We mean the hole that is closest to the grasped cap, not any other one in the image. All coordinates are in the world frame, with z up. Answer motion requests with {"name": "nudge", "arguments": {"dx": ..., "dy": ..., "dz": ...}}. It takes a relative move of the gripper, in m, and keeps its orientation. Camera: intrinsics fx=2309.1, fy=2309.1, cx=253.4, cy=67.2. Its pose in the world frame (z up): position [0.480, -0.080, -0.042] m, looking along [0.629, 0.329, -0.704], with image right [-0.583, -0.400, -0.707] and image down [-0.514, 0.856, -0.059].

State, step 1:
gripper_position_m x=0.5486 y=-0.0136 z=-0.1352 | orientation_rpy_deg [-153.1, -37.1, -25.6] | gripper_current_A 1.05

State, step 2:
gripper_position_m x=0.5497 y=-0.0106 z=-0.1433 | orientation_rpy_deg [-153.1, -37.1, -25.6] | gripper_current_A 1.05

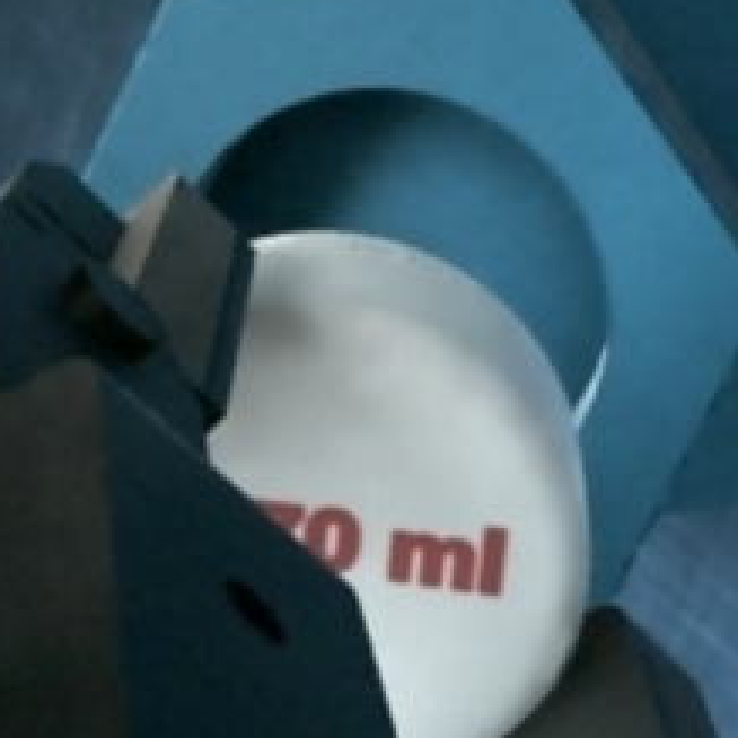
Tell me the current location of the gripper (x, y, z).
x=0.5497 y=-0.0106 z=-0.1433
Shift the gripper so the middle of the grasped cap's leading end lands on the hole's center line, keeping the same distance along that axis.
{"name": "nudge", "arguments": {"dx": 0.0022, "dy": -0.0039, "dz": 0.0008}}
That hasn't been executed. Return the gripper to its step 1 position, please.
{"name": "nudge", "arguments": {"dx": -0.0011, "dy": -0.0030, "dz": 0.0081}}
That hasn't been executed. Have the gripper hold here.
{"name": "nudge", "arguments": {"dx": 0.0000, "dy": 0.0000, "dz": 0.0000}}
